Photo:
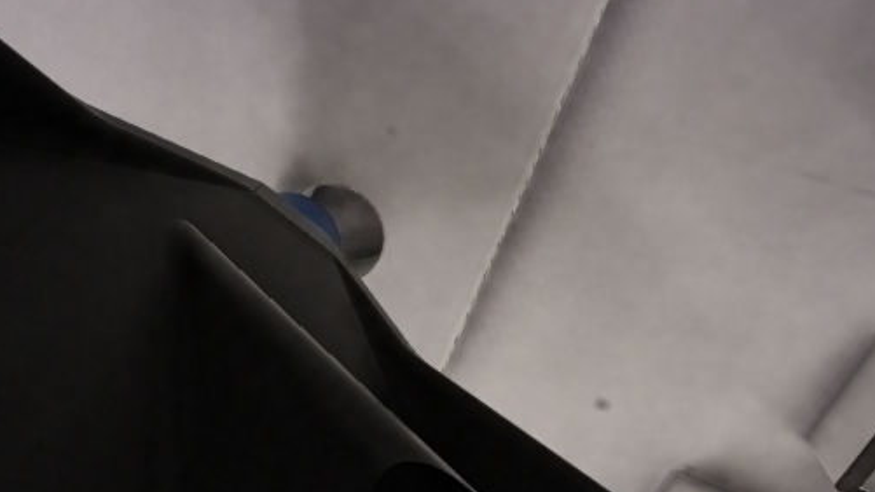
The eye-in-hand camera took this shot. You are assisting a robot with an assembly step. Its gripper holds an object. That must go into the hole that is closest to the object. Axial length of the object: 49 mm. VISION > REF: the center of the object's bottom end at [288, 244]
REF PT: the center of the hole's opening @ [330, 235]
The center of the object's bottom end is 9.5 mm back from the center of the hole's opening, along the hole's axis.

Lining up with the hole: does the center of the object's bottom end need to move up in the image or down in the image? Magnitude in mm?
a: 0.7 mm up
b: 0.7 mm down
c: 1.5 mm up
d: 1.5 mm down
b
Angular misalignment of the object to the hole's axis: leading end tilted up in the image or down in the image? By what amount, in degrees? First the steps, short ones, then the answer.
Leading end at [288, 244]
10 mm back along its center line: [271, 258]
If it were straight, that would be at [263, 264]
The difference has a component of 6.3 px up in the image
At about 6.78 px/mm, that's 6.3 / 6.78 = 0.9 mm
Its back end leans asin(0.9 / 10) = 5° that way, so its leading end points down in the image
Answer: 5° down
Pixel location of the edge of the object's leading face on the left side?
[238, 238]
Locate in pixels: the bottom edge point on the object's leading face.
[285, 294]
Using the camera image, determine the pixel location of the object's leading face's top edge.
[291, 191]
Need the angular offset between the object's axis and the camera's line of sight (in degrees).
18
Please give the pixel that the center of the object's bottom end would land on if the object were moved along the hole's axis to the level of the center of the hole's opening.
[308, 228]
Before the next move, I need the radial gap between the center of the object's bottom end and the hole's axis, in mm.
3.9
